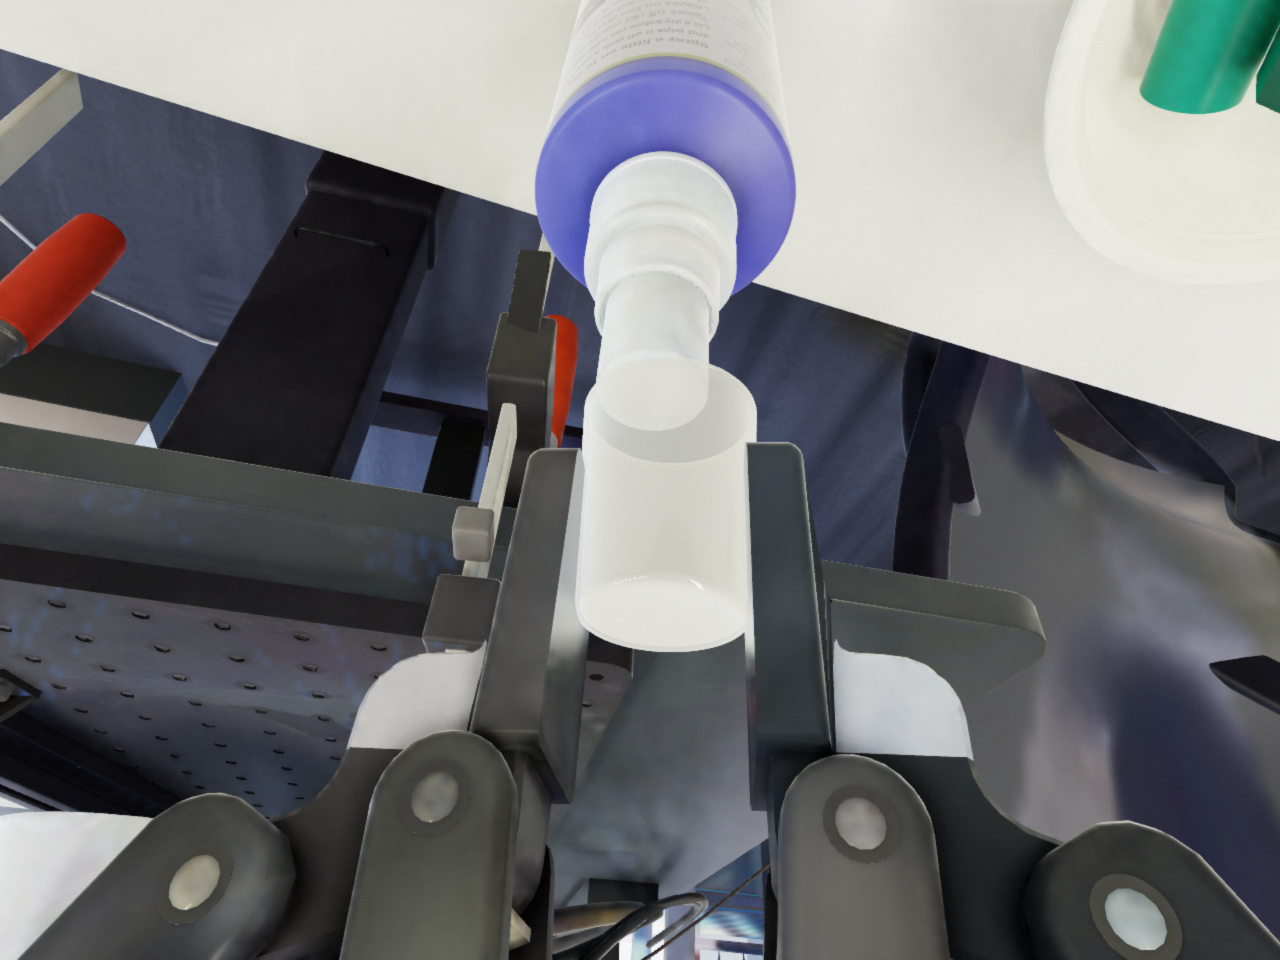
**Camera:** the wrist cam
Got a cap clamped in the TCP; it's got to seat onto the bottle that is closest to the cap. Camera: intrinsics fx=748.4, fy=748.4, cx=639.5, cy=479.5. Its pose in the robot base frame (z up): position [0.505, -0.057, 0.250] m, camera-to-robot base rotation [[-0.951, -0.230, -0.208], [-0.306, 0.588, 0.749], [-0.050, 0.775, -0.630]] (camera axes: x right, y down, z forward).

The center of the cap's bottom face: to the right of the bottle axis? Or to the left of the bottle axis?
right
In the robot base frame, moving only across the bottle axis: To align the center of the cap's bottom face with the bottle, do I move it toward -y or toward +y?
+y
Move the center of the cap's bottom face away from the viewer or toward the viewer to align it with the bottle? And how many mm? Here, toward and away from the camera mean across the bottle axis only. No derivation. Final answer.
away, 3 mm
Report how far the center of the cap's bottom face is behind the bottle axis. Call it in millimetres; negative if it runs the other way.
-3
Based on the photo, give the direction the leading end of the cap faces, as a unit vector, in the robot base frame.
[0.03, -0.08, -1.00]
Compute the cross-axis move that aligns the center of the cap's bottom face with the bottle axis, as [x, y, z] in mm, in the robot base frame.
[1.9, 3.6, 0.0]
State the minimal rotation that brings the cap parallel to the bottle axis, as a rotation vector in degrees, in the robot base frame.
[5, 2, 0]
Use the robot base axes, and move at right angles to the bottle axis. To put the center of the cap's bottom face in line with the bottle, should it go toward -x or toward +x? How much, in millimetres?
+x, 2 mm
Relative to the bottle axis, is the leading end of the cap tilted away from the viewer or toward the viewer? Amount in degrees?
toward, 5.0°
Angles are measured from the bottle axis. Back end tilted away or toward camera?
away
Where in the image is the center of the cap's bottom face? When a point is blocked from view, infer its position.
(670, 416)
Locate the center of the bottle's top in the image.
(651, 394)
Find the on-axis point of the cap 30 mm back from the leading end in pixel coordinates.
(663, 609)
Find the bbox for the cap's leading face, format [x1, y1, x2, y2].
[584, 356, 756, 465]
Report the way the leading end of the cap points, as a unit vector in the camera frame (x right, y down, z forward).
[0.05, -0.83, 0.56]
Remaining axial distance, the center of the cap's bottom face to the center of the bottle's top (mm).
7 mm
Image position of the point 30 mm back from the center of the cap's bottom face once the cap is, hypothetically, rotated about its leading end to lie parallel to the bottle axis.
(663, 599)
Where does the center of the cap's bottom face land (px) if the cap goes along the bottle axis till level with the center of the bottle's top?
(671, 381)
